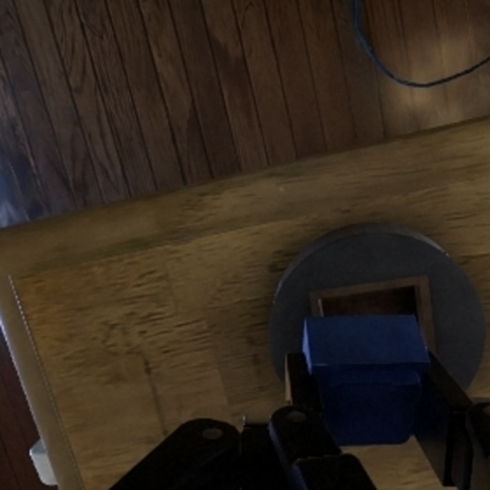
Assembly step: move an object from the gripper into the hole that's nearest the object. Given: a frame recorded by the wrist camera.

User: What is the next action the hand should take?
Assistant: Swing the object's back end 24 degrees nearer to the camera, pivoting on its leading end. Twist it 11 degrees anticlockwise, as seen from its back end. Move the object 7 mm to the right and 4 mm further from the camera. Then guide it straight in.

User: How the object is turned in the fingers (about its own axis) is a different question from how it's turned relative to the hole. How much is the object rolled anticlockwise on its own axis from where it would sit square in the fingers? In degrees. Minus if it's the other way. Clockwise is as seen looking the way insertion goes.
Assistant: 1

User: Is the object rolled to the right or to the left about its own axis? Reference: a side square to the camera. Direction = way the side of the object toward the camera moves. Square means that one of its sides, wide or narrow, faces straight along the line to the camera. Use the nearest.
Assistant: Right

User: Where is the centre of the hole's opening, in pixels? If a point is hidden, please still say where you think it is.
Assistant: [374, 338]

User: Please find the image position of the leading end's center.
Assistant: [354, 353]

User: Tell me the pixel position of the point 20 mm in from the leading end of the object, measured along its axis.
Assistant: [365, 405]

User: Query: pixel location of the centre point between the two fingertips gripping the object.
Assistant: [356, 380]

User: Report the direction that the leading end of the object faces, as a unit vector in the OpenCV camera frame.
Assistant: [-0.03, -0.62, 0.79]

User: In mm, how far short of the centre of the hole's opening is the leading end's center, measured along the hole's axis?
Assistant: 19 mm

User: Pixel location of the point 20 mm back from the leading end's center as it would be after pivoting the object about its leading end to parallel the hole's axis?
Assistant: [358, 381]

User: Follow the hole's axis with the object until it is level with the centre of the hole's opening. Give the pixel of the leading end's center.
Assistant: [351, 332]

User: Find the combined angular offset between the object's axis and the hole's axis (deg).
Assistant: 24 degrees
